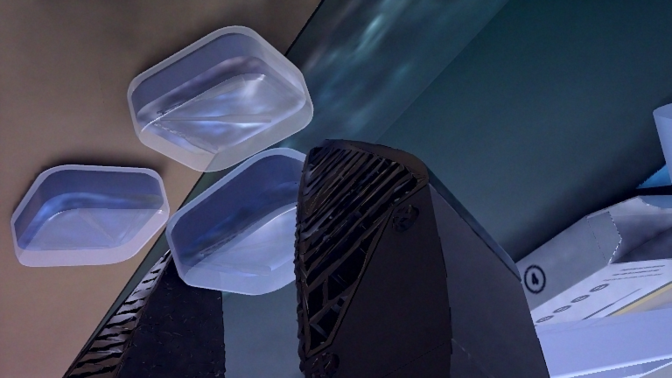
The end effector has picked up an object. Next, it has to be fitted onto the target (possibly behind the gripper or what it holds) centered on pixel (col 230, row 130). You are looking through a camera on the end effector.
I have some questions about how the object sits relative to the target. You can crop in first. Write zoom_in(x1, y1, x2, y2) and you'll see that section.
zoom_in(100, 0, 410, 310)
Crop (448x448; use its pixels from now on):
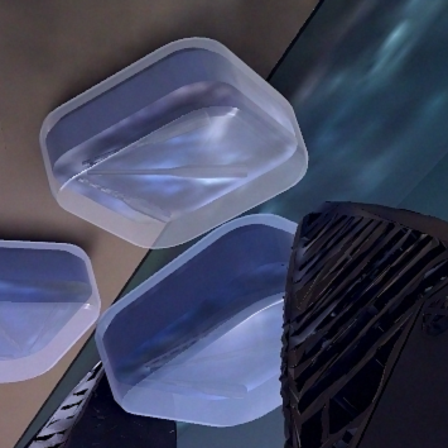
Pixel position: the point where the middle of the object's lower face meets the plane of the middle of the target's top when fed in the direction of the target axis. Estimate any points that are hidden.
(195, 176)
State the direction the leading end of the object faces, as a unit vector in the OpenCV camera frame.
[-0.37, -0.82, 0.43]
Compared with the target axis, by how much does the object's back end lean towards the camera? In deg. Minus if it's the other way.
3
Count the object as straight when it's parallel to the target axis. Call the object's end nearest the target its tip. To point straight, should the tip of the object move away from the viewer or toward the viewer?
toward
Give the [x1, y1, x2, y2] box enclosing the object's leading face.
[71, 197, 373, 361]
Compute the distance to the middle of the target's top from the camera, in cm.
19.3 cm
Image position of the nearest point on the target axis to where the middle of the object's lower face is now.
(222, 299)
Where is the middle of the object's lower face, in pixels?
(229, 288)
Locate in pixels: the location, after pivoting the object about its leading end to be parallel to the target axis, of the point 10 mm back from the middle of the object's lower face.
(247, 346)
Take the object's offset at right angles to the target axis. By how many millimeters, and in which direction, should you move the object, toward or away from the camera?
3.1 mm away from the camera
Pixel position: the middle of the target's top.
(188, 188)
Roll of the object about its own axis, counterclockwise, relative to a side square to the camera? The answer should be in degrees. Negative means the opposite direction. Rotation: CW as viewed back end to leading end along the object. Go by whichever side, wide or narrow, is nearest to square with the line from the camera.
28
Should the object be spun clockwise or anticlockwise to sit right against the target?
clockwise
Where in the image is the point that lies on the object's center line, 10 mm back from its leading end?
(251, 343)
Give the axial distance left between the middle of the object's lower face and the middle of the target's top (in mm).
20.9 mm
